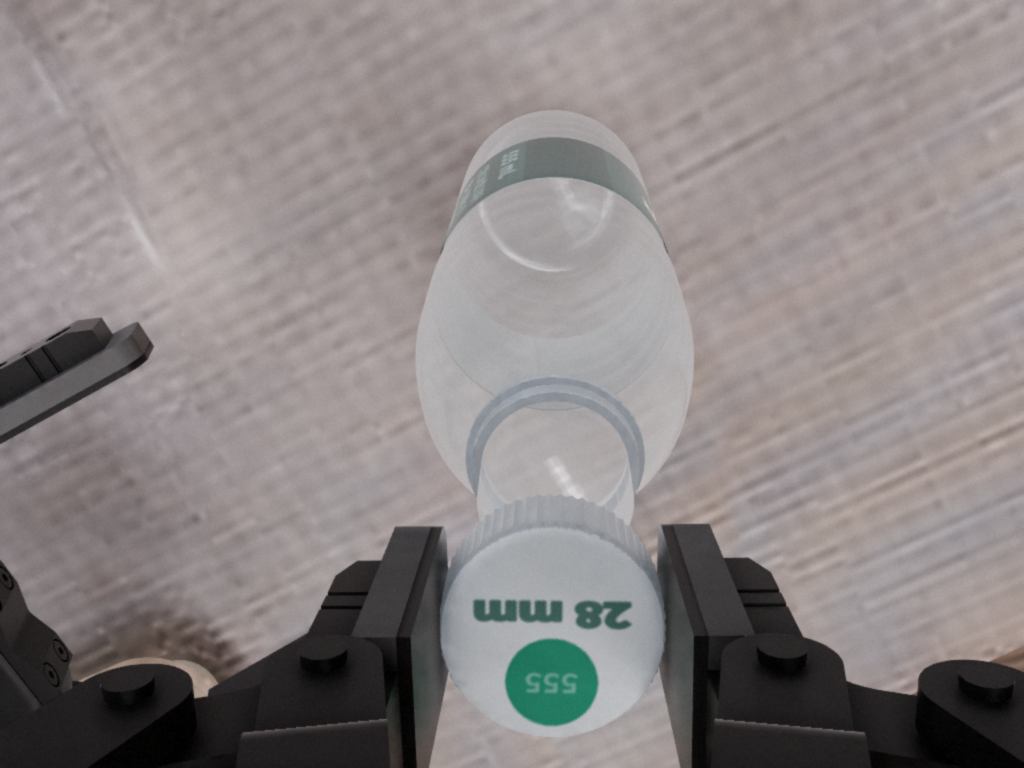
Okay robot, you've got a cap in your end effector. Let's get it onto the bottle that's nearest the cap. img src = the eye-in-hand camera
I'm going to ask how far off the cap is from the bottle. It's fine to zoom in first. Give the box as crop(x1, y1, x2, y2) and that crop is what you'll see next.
crop(320, 348, 740, 768)
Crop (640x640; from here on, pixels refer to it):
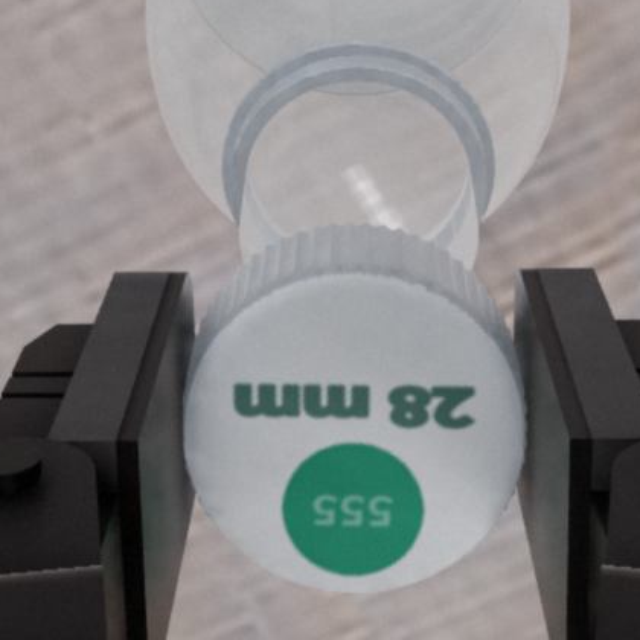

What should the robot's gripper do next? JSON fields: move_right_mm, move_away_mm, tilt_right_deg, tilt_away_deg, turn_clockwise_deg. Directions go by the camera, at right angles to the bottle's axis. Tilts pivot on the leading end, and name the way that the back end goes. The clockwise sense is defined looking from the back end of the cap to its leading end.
{"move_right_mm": 0.7, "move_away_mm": -1.6, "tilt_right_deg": 0, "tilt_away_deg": 11, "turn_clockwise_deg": 0}

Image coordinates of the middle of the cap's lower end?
(353, 379)

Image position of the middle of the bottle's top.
(358, 235)

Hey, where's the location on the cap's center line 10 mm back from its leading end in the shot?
(353, 419)

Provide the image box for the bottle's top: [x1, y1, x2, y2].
[239, 125, 479, 340]

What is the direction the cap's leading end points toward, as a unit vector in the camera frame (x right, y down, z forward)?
[0.03, -0.16, 0.99]

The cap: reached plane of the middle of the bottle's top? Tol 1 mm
No

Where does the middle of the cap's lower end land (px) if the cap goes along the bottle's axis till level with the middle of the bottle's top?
(352, 249)
